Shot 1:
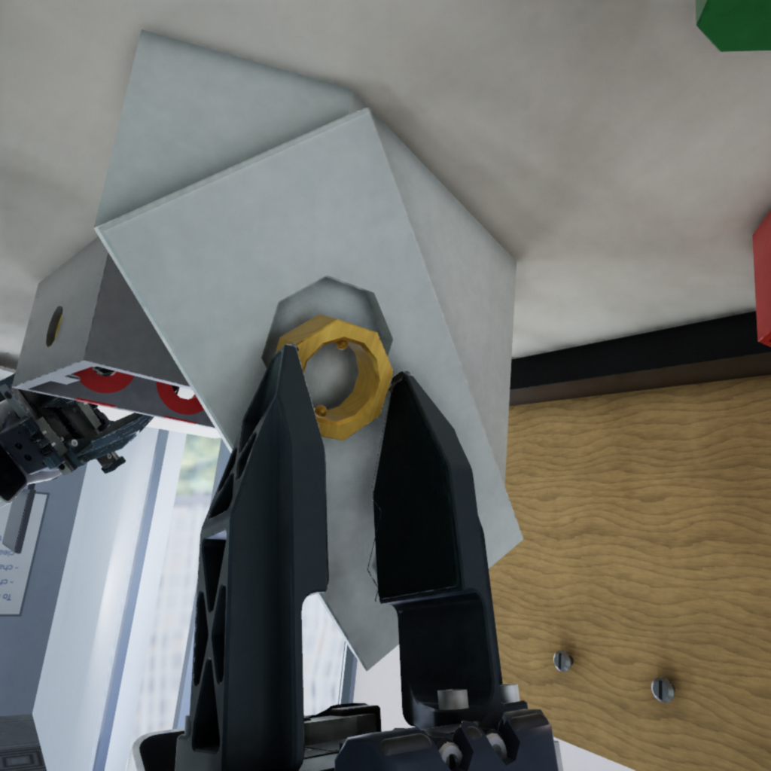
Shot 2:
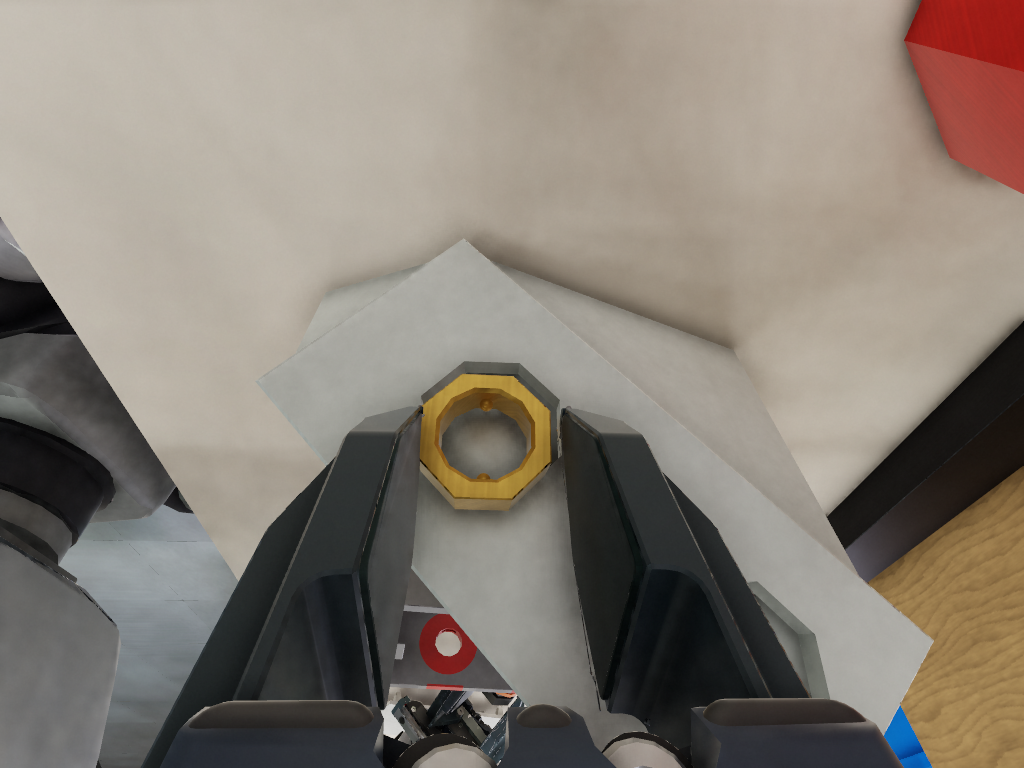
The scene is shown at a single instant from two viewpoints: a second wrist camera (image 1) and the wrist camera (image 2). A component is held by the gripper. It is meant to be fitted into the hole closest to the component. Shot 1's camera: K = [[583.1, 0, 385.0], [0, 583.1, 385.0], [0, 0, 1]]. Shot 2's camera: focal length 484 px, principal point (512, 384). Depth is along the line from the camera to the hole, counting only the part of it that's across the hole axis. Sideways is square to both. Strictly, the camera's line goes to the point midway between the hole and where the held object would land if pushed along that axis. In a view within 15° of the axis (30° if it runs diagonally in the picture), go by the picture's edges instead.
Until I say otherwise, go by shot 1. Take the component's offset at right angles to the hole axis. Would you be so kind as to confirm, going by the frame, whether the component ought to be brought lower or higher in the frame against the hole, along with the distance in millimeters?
Higher, 7 mm
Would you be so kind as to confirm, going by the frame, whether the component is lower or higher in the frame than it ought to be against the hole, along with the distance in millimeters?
Lower, 7 mm
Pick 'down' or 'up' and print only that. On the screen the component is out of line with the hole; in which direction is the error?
down
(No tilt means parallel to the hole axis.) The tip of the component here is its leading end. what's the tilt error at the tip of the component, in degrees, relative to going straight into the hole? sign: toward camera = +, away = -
+1.8°
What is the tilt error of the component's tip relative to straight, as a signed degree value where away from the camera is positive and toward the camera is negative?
-1.8°
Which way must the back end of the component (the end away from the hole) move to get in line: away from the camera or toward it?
Toward it
